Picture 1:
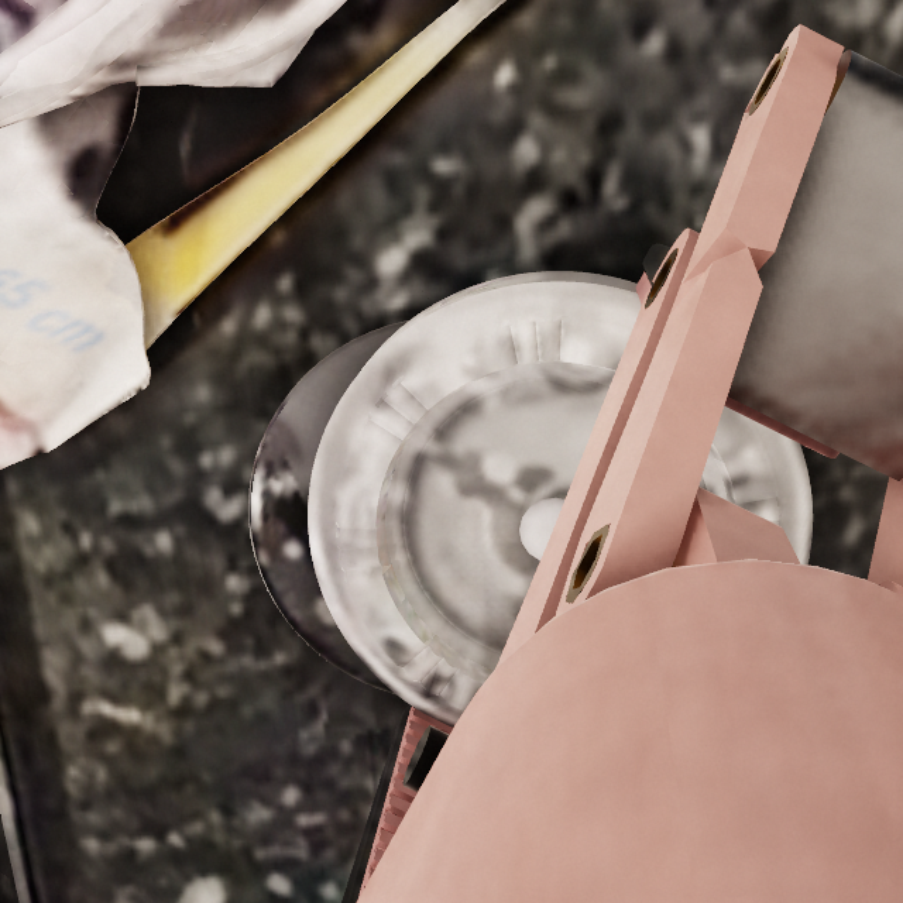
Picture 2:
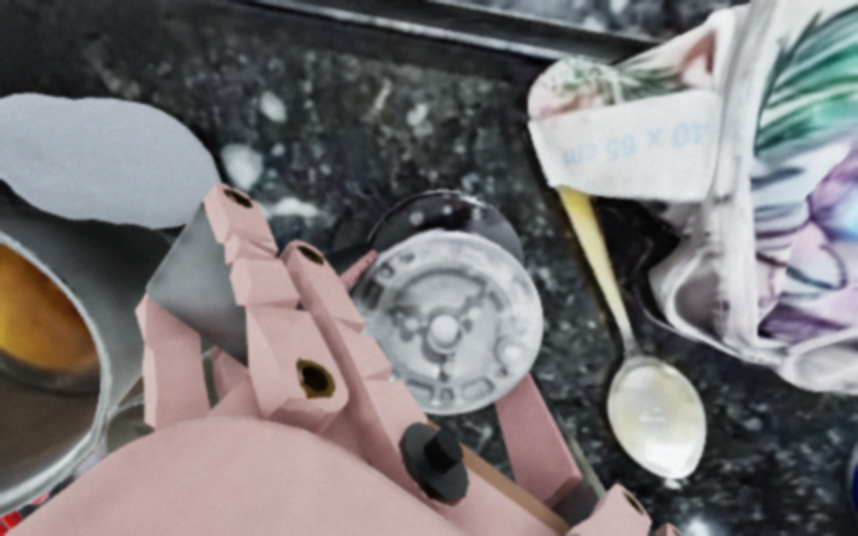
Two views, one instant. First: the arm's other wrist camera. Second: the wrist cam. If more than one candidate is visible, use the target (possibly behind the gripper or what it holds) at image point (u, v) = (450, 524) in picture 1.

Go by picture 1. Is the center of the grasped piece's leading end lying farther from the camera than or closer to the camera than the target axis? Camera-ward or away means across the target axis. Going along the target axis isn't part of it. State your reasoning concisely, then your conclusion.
Picture 1: leading end at (554, 506), target at (450, 524)
Picture 2: leading end at (444, 318), target at (442, 274)
Let g be the gap along the axis, d the offset away from picture 1's camera, and s the offset to the right in picture 1
s ≈ 17.7 mm
In picture 1 it looks -4.3 mm out along the axis: 0.34 g + 0.93 d - 0.13 s = -4.3
In picture 2 it looks 18.6 mm out along the axis: 0.31 g - 0.22 d + 0.93 s = 18.6
Solving: g = 4.3 mm, d = -3.7 mm
Answer: closer

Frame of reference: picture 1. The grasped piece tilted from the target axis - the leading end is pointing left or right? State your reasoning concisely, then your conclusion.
Leading end at (554, 506)
10 mm back along its center line: (554, 529)
If it were straight, that would be at (559, 527)
The difference has a component of 4.3 px left
At about 6.43 px/mm, that's 4.3 / 6.43 = 0.7 mm
Its tail end leans asin(0.7 / 10) = 4° that way, so its leading end points right
Answer: right
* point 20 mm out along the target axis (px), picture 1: (446, 568)
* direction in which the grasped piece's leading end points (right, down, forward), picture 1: [0.09, -0.30, 0.95]
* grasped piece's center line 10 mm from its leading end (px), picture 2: (444, 327)
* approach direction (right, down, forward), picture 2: [0.02, -0.29, 0.96]
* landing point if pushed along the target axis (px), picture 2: (443, 313)
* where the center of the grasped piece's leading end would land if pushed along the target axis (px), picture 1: (553, 498)
